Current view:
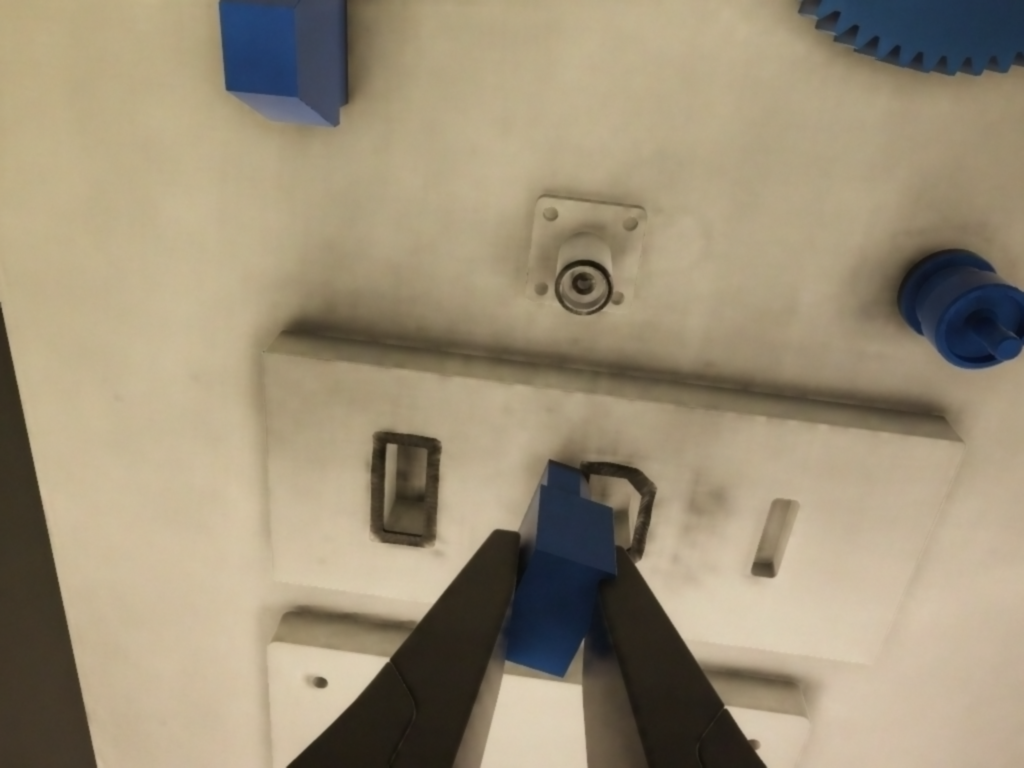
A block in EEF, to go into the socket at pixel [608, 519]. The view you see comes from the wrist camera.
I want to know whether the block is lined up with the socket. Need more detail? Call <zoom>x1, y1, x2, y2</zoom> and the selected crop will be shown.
<zoom>420, 320, 700, 600</zoom>
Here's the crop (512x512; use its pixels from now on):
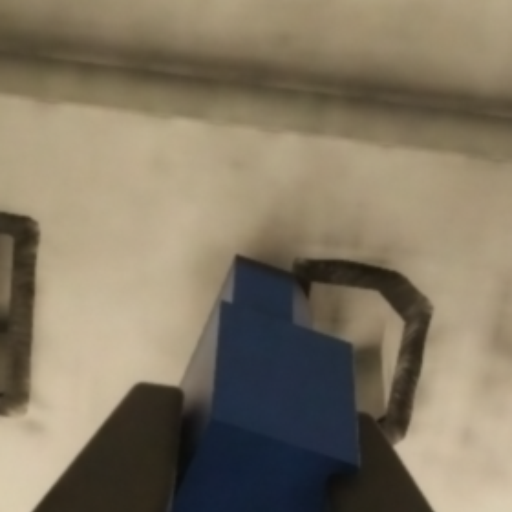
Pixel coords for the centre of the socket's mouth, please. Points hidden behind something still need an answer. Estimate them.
x=345, y=365
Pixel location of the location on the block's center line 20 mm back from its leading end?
x=240, y=486
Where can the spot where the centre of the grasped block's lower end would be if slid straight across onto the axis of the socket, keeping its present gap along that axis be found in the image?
x=345, y=386
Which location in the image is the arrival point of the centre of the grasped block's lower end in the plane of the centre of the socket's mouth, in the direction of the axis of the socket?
x=249, y=321
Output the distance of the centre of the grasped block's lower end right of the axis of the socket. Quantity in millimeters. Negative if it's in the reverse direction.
-9.2
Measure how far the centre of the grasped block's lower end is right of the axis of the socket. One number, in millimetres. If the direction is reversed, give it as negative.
-9.2
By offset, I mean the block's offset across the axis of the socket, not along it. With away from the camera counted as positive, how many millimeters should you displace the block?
4.8 mm
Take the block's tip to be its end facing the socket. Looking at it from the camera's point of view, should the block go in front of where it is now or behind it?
behind
